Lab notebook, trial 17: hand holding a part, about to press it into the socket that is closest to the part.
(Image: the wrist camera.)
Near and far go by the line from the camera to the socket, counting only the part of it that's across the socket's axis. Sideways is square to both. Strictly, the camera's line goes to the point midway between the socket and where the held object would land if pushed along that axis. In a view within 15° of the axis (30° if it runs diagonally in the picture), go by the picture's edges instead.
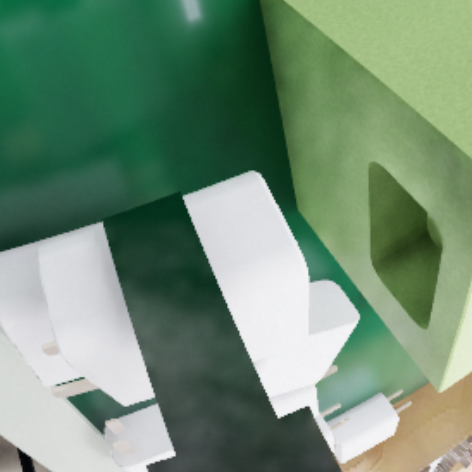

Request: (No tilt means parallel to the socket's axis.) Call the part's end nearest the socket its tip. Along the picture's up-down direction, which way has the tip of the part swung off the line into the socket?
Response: Downward
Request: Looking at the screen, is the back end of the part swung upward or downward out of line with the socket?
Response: upward
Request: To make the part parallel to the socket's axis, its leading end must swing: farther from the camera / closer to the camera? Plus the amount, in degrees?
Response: 1° farther
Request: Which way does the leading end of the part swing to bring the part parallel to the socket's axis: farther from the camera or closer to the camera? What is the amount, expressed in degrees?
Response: 1° farther
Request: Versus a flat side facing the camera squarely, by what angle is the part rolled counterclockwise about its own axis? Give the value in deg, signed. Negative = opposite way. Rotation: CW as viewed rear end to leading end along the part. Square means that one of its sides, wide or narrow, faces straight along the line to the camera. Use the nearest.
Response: 24
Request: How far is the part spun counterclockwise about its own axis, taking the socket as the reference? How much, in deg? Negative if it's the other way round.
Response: -9
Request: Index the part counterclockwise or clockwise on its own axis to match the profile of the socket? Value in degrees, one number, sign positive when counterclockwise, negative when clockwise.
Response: 9
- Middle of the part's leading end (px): [285, 263]
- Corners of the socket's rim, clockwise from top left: [367, 150], [445, 230], [426, 336], [370, 267]
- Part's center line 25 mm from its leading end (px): [184, 302]
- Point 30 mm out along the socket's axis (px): [297, 311]
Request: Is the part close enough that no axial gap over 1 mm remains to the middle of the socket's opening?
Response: No
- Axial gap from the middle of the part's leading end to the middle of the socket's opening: 28.0 mm
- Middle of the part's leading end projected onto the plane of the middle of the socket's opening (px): [384, 208]
